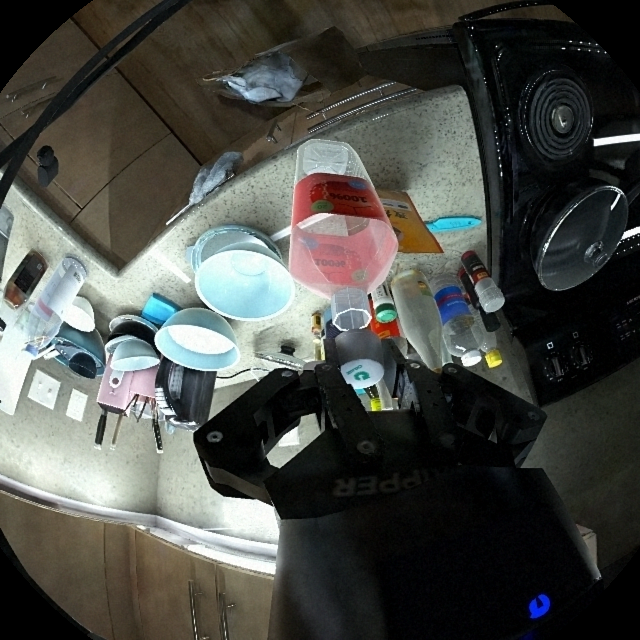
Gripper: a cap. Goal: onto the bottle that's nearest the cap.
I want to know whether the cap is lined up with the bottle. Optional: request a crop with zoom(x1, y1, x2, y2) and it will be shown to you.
zoom(310, 300, 420, 410)
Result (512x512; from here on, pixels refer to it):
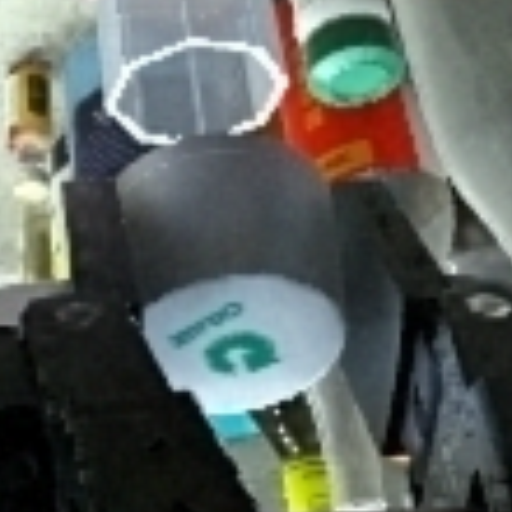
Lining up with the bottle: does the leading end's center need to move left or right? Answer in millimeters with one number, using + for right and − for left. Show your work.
Leading end at (215, 216), bottle at (196, 95)
Gap along the axis ≈ 20.8 mm
Pushed straight on, it lands at (197, 95)
Its miss has a component of 0.7 px right
Scale that way ≈ 6.74 px/mm
Offset = 0.7 / 6.74 = 0.1 mm
Answer: -0.1
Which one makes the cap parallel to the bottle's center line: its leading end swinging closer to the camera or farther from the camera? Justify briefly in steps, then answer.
If it were straight, the cap would be seen about 60° from end-on
It's seen about 47° from end-on
Its tail end leans 60 - 47 = 13° closer to the camera, so its leading end points farther from the camera
Answer: closer
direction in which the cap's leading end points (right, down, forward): [-0.01, -0.65, 0.76]
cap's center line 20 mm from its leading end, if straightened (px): (233, 347)
